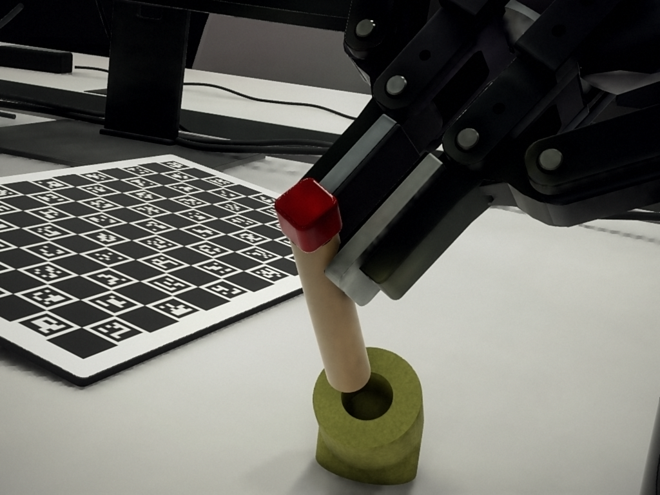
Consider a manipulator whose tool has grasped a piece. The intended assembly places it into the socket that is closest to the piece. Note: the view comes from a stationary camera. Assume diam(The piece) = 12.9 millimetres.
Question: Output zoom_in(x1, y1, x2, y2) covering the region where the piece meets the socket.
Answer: zoom_in(260, 230, 470, 440)
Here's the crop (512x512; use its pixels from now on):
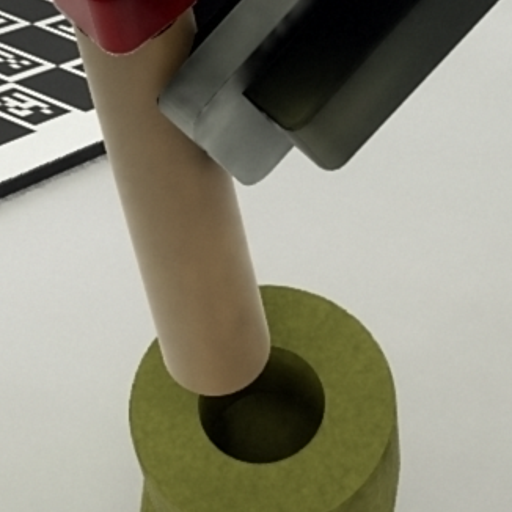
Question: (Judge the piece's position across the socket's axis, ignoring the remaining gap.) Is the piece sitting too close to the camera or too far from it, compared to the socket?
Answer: Too close
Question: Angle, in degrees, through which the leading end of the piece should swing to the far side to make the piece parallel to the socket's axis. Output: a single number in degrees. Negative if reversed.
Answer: 0
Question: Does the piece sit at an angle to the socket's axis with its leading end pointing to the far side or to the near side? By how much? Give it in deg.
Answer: 0°
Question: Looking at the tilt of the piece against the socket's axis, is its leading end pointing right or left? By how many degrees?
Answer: 1° right
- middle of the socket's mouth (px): [261, 403]
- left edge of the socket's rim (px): [198, 416]
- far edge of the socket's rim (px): [249, 346]
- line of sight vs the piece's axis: 26°
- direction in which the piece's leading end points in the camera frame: [0.13, 0.54, 0.83]
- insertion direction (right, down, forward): [0.11, 0.54, 0.84]
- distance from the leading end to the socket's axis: 4.3 mm
